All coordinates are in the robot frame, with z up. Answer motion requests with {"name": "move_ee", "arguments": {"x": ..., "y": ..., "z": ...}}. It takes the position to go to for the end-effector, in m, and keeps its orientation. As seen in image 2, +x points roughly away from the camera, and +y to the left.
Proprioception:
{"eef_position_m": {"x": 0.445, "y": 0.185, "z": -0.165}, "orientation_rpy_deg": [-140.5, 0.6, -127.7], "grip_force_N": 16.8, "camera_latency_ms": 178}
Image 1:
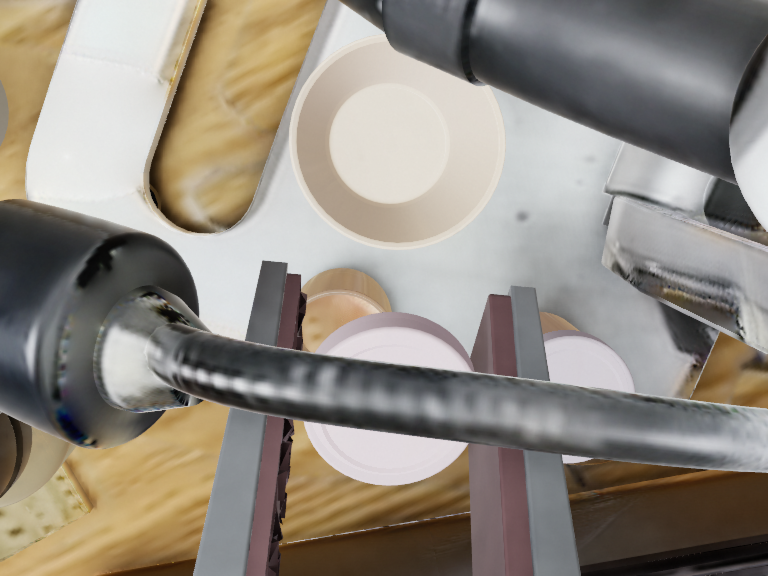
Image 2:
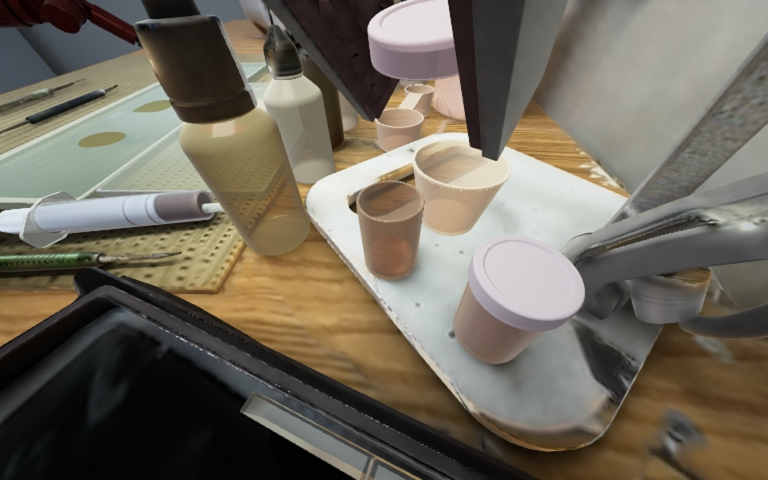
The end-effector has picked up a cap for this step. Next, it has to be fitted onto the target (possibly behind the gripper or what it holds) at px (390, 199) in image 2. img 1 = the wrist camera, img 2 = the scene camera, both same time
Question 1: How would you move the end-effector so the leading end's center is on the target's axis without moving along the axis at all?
{"name": "move_ee", "arguments": {"x": 0.447, "y": 0.193, "z": -0.165}}
